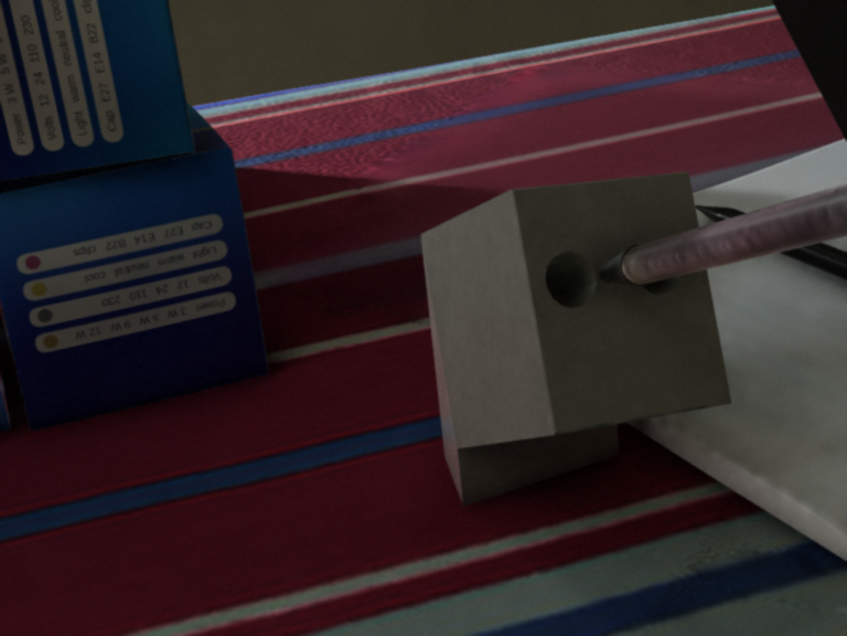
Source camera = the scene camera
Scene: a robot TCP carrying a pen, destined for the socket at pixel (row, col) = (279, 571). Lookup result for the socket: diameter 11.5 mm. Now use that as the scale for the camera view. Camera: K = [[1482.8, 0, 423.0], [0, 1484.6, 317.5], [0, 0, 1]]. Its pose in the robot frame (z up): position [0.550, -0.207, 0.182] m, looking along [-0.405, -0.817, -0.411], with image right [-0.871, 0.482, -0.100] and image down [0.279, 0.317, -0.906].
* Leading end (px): (606, 274)
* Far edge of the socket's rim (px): (595, 271)
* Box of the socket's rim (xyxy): [546, 251, 596, 307]
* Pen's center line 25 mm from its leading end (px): (656, 260)
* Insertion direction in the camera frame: [-0.38, 0.14, 0.91]
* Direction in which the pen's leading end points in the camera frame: [-0.26, 0.07, 0.96]
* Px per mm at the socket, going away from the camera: 4.3
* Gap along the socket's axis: 1.0 mm
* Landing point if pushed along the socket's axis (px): (604, 275)
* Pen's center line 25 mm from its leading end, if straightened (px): (672, 252)
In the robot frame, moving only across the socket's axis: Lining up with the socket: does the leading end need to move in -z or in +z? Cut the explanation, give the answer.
+z
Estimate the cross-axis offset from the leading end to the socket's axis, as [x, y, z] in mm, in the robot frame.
[7.6, -0.5, 1.0]
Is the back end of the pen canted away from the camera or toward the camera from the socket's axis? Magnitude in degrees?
Toward, 8.5°
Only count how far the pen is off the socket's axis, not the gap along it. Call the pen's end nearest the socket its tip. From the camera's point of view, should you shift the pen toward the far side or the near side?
The near side
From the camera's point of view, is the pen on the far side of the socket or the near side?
The far side
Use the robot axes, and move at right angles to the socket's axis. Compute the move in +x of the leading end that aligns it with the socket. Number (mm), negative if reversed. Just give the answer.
7.6
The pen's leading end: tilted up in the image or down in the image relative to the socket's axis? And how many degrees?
Up, 1.3°
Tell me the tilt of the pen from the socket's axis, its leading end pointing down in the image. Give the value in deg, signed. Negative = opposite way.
-1.3
